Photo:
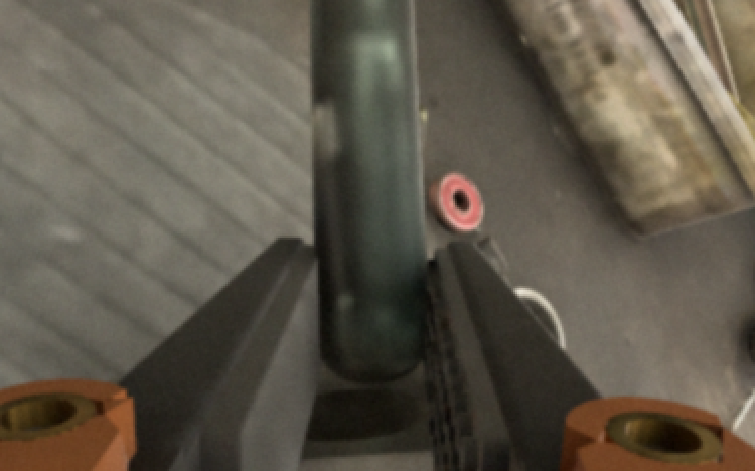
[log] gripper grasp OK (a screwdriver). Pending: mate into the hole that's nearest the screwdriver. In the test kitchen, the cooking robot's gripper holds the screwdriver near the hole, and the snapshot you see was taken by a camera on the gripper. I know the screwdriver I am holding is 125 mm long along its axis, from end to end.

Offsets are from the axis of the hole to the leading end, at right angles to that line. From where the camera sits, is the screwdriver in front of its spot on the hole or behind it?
behind

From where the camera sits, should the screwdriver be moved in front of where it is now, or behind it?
in front

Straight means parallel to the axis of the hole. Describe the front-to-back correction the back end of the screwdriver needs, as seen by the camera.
Leaning away from the camera

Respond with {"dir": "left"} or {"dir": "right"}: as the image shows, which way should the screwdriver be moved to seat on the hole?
{"dir": "left"}

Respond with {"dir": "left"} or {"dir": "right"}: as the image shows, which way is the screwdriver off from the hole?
{"dir": "right"}
